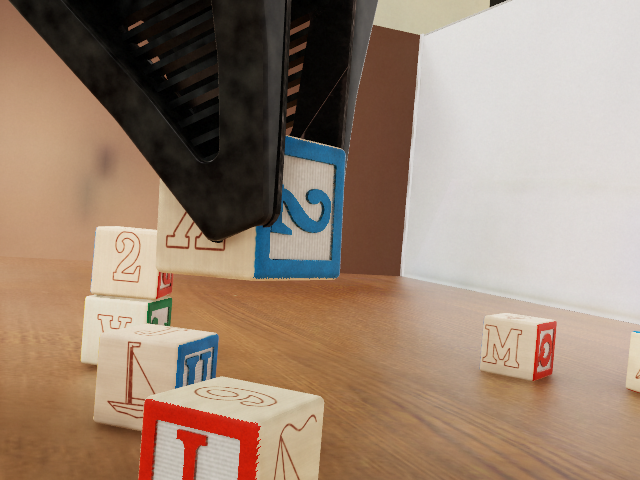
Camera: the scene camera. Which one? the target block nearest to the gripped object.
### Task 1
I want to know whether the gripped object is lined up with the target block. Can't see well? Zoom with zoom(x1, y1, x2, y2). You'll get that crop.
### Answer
zoom(20, 130, 370, 480)
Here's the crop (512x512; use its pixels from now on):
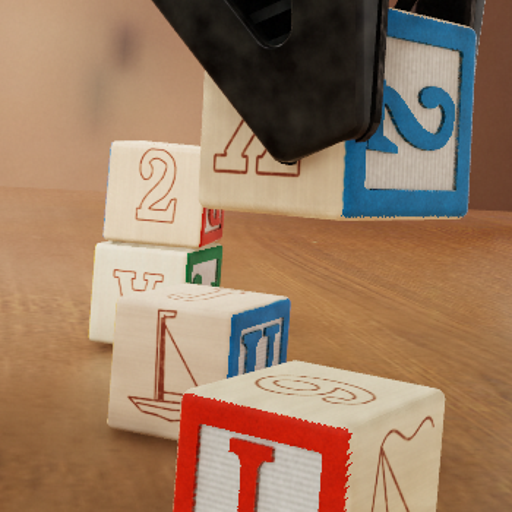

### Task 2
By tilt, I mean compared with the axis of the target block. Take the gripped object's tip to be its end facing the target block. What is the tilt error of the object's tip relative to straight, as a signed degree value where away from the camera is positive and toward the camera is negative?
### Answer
-2°

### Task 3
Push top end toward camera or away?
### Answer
toward

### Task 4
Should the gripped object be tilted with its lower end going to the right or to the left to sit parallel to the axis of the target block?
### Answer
Left

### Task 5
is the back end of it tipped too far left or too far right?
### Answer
left

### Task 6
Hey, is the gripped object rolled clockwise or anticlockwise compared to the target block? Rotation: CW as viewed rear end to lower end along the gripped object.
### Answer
Clockwise

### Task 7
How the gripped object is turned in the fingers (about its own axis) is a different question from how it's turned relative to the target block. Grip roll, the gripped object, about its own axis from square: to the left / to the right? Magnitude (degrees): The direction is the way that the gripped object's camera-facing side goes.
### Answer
Left, 12°
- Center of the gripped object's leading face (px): [334, 214]
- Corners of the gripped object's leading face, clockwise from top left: [192, 207], [329, 208], [471, 219], [341, 221]
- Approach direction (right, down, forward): [-0.08, 1.00, 0.02]
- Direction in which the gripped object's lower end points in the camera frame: [-0.05, 1.00, -0.01]
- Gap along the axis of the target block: 27.1 mm
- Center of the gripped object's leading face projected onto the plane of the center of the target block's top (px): [320, 389]
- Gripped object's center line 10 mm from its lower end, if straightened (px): [340, 149]
